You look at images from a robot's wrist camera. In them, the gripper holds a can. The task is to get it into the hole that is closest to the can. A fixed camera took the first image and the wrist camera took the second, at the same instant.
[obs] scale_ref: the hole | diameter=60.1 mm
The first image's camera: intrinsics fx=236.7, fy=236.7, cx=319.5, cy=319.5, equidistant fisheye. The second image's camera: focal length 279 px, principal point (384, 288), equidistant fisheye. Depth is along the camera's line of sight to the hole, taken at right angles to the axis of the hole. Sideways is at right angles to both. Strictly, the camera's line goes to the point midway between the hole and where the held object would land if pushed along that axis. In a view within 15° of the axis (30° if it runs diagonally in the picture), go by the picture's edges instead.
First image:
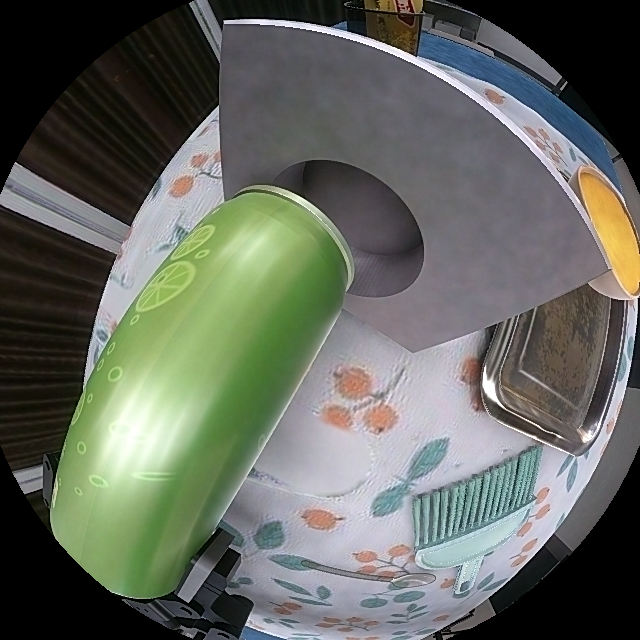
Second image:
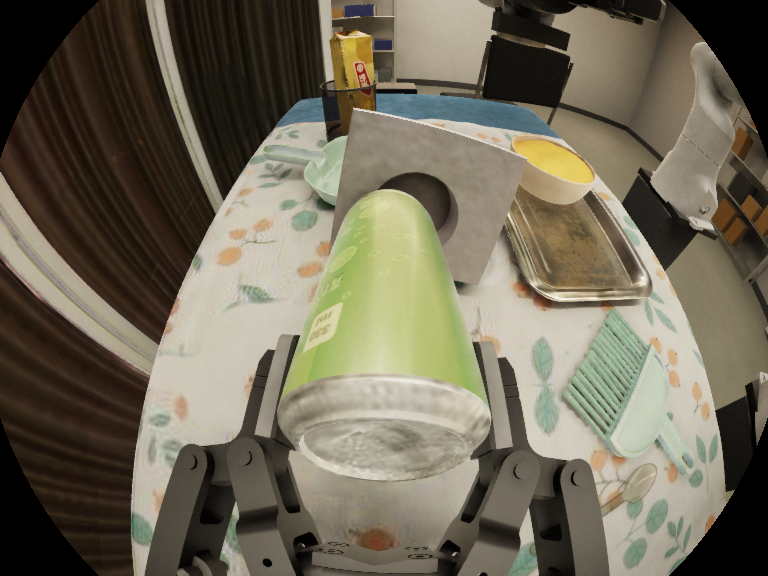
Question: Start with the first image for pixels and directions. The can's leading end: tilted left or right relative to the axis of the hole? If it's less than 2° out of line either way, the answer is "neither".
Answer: neither
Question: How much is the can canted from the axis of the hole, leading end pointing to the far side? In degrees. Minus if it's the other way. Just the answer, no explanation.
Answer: -1
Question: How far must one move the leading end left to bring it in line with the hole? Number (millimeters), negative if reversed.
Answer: -13
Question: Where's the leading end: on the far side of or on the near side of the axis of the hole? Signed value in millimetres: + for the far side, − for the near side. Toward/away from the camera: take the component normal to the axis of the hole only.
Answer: +14
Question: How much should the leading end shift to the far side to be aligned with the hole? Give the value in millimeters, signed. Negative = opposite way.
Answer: -14
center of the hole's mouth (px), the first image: (337, 240)
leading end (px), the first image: (286, 247)
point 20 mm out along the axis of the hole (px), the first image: (308, 282)
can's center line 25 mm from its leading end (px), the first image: (246, 298)
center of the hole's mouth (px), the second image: (414, 216)
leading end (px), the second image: (388, 230)
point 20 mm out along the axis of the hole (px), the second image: (416, 227)
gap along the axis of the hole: 6 mm
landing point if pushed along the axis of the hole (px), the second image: (388, 226)
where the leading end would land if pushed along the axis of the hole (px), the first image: (295, 237)
